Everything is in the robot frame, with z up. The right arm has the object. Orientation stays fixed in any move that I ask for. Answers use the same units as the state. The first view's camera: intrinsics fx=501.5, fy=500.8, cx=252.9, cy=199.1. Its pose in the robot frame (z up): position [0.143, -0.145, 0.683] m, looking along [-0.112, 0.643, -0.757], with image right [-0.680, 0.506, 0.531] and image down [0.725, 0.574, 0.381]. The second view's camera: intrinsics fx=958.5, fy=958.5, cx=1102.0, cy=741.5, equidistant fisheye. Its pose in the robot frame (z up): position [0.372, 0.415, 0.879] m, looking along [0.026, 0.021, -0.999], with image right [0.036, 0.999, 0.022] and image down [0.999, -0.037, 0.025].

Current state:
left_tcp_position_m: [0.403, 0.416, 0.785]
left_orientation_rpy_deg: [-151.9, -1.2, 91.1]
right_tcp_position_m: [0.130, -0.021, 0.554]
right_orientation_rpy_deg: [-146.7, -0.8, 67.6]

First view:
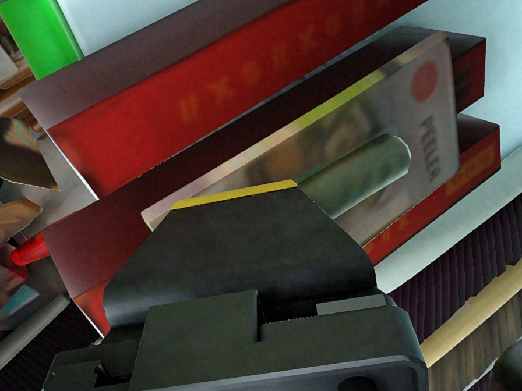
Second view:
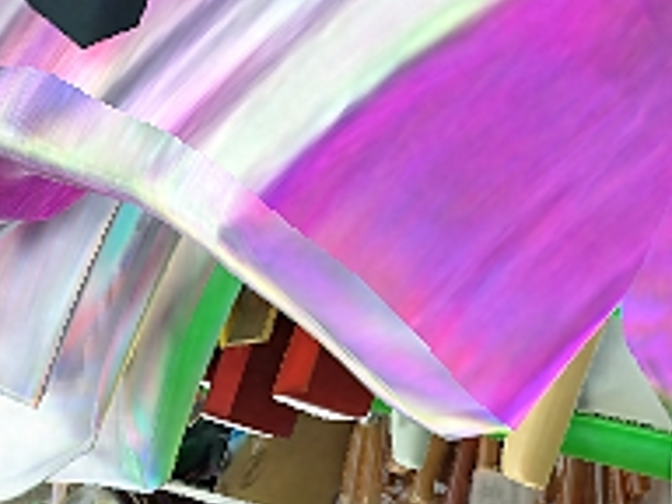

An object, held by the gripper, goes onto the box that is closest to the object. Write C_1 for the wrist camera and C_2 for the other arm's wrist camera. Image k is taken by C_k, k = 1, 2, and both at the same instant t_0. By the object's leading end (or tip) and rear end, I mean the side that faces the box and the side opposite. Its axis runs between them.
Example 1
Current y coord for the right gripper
-0.021

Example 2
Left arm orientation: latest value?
[-151.9, -1.2, 91.1]
